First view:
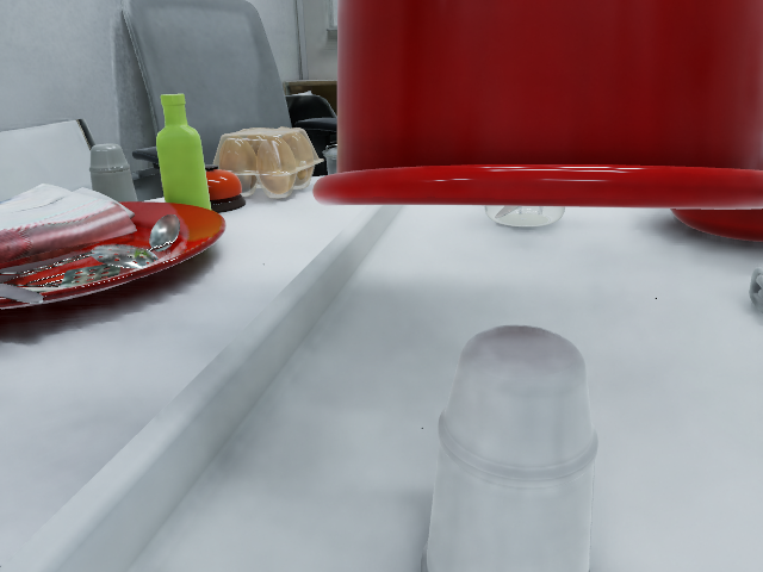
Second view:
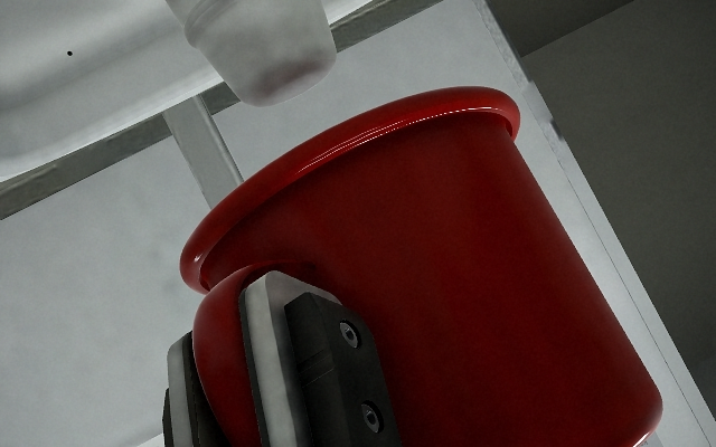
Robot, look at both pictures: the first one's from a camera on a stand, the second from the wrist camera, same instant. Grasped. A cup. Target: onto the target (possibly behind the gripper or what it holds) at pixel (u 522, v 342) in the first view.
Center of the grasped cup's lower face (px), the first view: x=529, y=207
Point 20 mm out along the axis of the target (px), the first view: x=527, y=259
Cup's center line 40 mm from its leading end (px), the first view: x=537, y=8
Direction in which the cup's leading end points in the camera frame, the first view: [-0.01, 0.99, 0.15]
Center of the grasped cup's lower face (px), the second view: x=348, y=192
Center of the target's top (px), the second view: x=295, y=88
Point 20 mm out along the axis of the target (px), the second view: x=330, y=156
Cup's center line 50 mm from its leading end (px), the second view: x=442, y=372
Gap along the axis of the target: 30.7 mm
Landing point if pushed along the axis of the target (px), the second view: x=293, y=85
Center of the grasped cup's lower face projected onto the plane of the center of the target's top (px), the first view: x=520, y=336
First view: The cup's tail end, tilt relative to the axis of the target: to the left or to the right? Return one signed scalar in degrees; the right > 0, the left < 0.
-1
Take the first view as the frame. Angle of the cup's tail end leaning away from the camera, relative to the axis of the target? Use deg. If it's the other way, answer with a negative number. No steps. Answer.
13
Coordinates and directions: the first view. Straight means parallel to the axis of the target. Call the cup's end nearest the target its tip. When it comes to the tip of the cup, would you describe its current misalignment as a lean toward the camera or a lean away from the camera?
Toward
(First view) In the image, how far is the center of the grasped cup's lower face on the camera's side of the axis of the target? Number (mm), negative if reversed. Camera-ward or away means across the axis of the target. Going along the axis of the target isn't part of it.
-3.4
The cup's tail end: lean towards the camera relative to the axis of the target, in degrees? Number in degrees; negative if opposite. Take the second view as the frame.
13
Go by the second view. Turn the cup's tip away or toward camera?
toward
